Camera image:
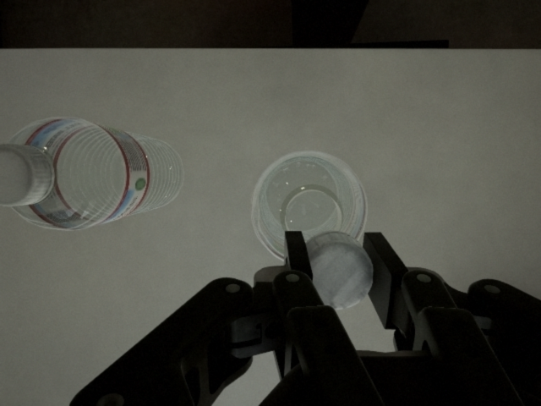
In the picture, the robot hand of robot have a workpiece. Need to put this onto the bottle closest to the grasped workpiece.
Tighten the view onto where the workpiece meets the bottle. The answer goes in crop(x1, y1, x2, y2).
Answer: crop(170, 100, 420, 350)
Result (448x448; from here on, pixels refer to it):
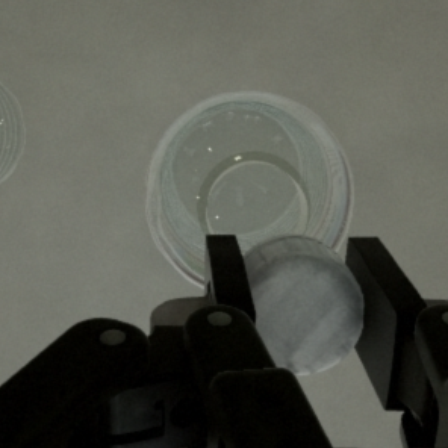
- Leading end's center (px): (289, 293)
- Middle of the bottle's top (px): (253, 207)
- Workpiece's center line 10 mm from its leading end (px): (297, 309)
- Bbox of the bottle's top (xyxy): [196, 150, 311, 264]
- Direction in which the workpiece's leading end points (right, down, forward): [-0.03, -0.21, 0.98]
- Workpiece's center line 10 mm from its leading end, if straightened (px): (294, 303)
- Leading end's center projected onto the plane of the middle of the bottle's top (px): (281, 273)
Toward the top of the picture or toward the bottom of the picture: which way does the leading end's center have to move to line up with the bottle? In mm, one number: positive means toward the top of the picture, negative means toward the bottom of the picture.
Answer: 17.2
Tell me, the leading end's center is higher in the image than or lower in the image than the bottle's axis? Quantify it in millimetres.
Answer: Lower, 17.2 mm
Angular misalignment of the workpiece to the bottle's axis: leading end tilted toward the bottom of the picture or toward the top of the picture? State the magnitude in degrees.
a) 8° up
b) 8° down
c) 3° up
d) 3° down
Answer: a
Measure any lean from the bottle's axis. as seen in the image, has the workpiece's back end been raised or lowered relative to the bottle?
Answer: it's been lowered.
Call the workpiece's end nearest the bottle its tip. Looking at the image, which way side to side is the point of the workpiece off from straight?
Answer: Left
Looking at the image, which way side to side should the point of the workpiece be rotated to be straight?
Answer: Right
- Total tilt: 9°
